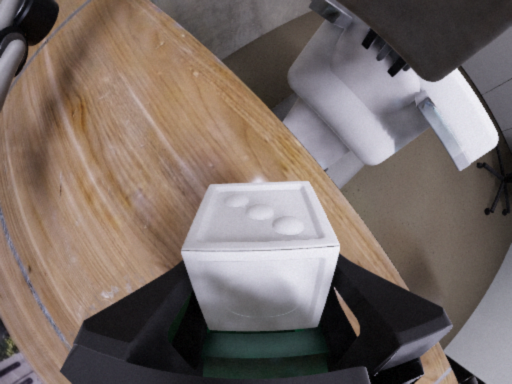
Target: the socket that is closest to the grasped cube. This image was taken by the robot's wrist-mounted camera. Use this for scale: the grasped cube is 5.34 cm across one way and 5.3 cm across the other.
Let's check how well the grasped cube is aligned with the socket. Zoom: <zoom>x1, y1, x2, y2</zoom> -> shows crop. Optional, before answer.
<zoom>150, 94, 440, 384</zoom>
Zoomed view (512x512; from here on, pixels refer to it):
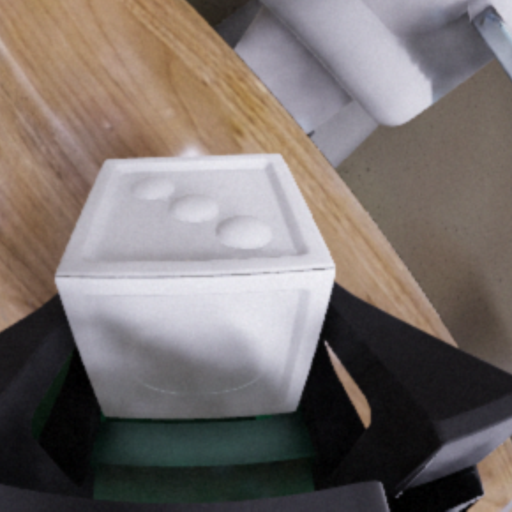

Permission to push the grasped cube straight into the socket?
No. Swing the grasped cube's tail end 8° farther from the camera, pivoting on its leading end. Shift the grasped cube 7.6 mm left and 0.7 mm farther from the camera. Then slide it straight in.

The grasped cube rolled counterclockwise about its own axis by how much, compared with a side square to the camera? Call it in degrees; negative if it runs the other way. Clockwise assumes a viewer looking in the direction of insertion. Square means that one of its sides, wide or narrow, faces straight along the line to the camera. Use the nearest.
-1
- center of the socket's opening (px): (175,354)
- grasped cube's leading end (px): (198,346)
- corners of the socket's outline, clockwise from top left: (106,304), (250,300), (273,418), (73,418)
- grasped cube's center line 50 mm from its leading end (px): (193,213)
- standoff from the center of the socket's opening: 3.8 mm
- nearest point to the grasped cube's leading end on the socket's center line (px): (174,346)
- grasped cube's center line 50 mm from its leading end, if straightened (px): (193,200)
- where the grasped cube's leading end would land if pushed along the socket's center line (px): (198,355)
